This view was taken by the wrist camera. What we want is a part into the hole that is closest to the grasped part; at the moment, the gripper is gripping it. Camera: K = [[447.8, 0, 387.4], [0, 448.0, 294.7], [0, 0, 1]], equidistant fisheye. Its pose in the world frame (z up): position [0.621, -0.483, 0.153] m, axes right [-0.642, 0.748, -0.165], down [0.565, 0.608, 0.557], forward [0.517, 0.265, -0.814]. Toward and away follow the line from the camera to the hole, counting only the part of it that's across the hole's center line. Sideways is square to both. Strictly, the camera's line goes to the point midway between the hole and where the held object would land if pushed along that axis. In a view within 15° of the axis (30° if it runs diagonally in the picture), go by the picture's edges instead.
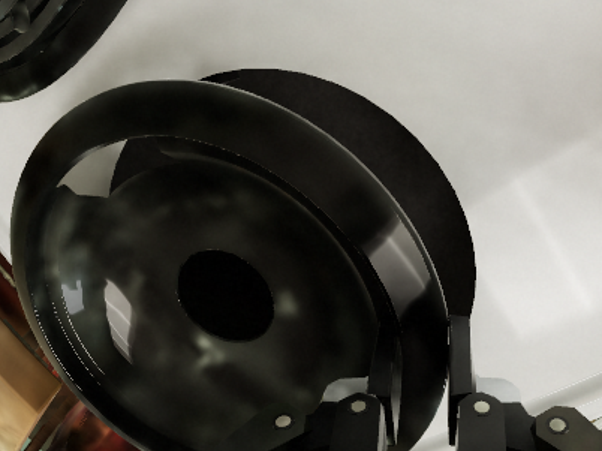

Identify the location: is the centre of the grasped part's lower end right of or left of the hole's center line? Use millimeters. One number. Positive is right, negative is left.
-10.3
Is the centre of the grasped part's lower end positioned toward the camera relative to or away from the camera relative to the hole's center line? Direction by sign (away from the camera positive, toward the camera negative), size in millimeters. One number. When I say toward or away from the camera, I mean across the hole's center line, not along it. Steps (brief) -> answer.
Leading end at (224, 296), hole at (269, 275)
Gap along the axis ≈ 11.4 mm
Pushed straight in, it lands at (235, 282)
Its miss has a component of 26.1 px away from the camera
Scale that way ≈ 1.65 px/mm
Offset = 26.1 / 1.65 = 15.8 mm
=> 15.8
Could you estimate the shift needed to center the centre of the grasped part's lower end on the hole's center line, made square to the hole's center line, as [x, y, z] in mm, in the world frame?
[-15.9, 10.1, 0.0]
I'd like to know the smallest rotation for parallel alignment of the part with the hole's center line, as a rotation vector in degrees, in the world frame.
[1, 4, 0]
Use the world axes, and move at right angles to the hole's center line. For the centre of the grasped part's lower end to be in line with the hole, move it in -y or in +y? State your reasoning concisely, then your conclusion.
Move right ≈ 10.3 mm, along [-0.01, 1.00, 0.00]
Move away from the camera ≈ -15.8 mm, along [1.00, 0.01, 0.00]
y: 10.3 × 1.0 + -15.8 × 0.01 = 10.1 mm
=> +y
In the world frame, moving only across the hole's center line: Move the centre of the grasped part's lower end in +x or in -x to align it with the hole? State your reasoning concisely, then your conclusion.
Move right ≈ 10.3 mm, along [-0.01, 1.00, 0.00]
Move away from the camera ≈ -15.8 mm, along [1.00, 0.01, 0.00]
x: 10.3 × -0.01 + -15.8 × 1.0 = -15.9 mm
=> -x
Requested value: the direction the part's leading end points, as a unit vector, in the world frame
[0.07, -0.02, -1.00]
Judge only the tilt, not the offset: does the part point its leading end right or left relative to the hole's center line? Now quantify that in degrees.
Left, 1°
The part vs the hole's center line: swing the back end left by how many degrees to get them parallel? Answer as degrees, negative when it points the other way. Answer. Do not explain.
1
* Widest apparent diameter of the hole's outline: 389 px
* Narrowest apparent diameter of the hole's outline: 317 px
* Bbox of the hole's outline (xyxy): [111, 67, 475, 413]
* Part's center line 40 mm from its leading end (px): (184, 353)
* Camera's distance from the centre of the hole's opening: 19.9 cm
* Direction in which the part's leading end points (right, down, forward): [0.10, -0.53, 0.84]
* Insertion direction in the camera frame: [0.17, -0.56, 0.81]
